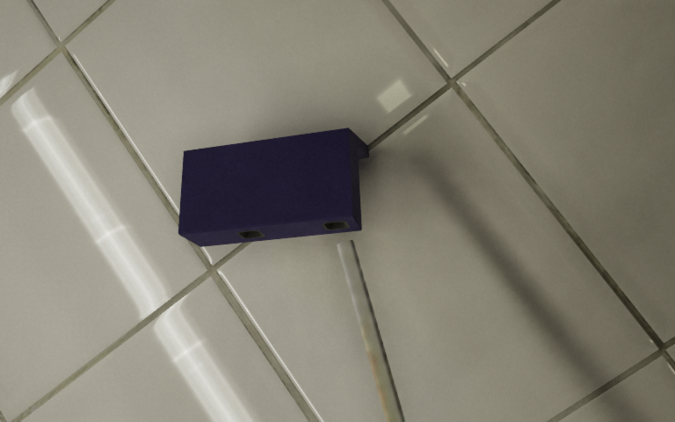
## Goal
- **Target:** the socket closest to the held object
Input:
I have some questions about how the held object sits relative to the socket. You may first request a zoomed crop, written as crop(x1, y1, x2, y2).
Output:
crop(260, 190, 400, 330)
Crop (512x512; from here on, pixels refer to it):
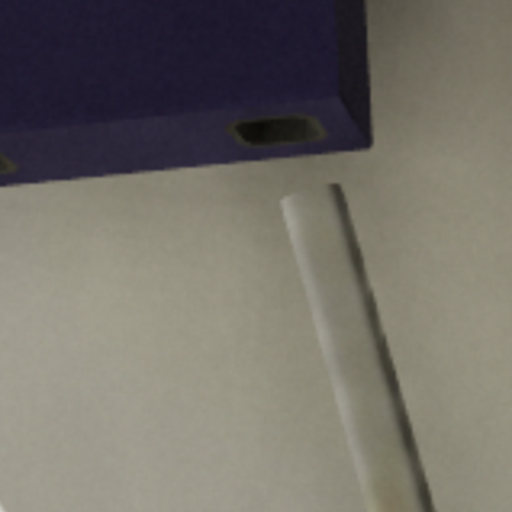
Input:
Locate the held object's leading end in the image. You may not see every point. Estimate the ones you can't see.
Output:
[313, 199]
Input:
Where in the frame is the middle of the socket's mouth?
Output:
[276, 131]
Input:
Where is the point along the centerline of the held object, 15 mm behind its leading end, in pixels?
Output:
[364, 380]
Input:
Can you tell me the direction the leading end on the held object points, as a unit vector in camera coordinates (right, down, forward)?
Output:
[-0.25, -0.88, 0.41]
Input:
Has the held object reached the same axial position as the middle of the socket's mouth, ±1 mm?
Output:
No
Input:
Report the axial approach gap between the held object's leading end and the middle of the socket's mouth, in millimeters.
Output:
5.1 mm
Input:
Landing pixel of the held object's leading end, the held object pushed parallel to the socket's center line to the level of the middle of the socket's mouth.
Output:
[310, 137]
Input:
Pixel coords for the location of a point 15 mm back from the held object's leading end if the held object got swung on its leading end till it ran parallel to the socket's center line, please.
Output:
[321, 390]
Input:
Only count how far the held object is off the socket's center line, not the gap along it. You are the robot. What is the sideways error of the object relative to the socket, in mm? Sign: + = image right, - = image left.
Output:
+2.6 mm
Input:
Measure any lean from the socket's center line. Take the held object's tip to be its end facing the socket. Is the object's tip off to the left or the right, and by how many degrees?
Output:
The left, 13°
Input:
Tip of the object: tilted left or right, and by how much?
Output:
Left by 13°
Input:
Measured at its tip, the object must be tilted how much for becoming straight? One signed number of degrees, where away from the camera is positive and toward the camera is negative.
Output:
-5°
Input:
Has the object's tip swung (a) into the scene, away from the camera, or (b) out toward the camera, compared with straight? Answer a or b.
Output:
a
